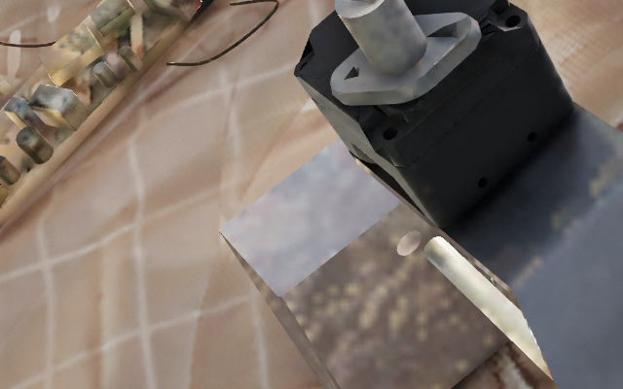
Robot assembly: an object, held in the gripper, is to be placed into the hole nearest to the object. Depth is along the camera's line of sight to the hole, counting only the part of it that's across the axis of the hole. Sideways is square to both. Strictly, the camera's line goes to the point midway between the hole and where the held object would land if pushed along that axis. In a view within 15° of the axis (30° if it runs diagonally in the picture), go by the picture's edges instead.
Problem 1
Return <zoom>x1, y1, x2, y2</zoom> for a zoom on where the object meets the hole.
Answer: <zoom>360, 180, 500, 320</zoom>
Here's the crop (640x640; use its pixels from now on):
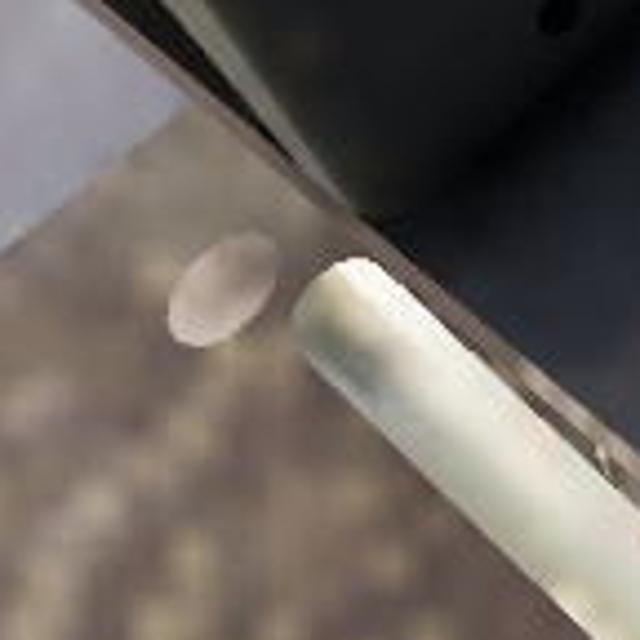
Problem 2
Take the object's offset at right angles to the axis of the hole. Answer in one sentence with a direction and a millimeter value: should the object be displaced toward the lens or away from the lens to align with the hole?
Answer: It should be displaced 4.1 mm toward the lens.
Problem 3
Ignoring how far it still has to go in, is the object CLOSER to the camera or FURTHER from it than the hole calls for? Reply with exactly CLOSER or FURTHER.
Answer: FURTHER
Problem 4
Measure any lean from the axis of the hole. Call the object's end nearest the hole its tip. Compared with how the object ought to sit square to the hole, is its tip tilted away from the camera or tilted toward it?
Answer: Away from the camera
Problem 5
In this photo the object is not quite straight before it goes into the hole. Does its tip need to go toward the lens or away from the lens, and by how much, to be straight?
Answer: Toward the lens, 2°
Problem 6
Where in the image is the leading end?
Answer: [336, 308]
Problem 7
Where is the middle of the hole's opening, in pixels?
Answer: [224, 289]
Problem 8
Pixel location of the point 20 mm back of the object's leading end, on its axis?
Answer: [565, 508]
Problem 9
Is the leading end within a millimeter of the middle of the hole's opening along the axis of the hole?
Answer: no
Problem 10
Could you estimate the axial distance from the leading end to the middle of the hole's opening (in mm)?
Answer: 3.2 mm
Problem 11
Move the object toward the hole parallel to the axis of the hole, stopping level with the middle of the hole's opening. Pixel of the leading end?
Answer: [301, 276]
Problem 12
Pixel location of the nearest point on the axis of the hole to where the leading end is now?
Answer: [258, 321]
